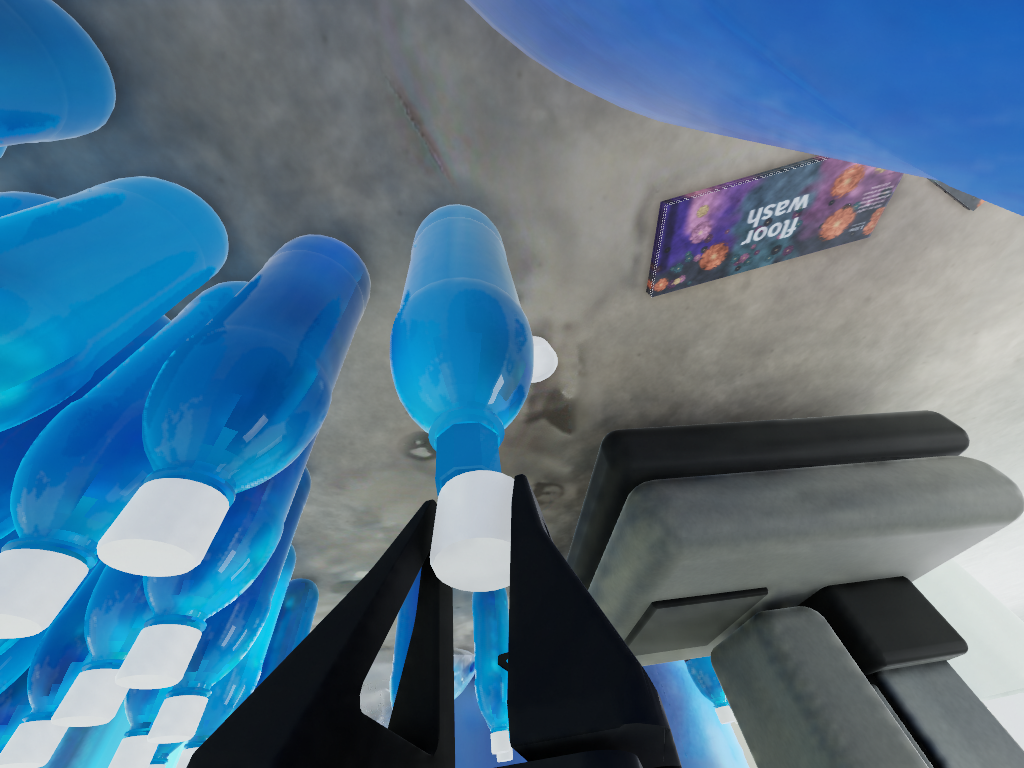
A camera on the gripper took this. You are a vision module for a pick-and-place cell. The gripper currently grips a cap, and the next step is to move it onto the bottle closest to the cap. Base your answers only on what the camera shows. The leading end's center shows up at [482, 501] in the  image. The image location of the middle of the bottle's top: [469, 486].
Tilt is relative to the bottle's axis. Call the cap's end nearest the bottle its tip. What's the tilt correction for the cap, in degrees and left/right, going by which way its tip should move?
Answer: 4° left

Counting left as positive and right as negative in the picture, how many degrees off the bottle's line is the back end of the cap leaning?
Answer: 4°

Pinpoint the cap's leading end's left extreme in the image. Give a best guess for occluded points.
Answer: [438, 502]

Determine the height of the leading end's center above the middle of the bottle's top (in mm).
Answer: 6.9

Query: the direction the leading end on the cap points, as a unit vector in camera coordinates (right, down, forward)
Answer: [-0.05, -0.54, 0.84]

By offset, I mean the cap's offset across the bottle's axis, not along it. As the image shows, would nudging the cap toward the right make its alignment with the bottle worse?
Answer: Yes

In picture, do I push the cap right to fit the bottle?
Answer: No

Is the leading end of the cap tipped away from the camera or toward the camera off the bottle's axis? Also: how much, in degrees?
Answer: 7° away

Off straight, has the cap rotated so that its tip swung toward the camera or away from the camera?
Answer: Away from the camera

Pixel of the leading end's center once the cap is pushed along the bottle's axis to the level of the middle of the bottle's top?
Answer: [481, 484]

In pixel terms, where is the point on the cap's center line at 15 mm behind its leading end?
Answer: [481, 539]
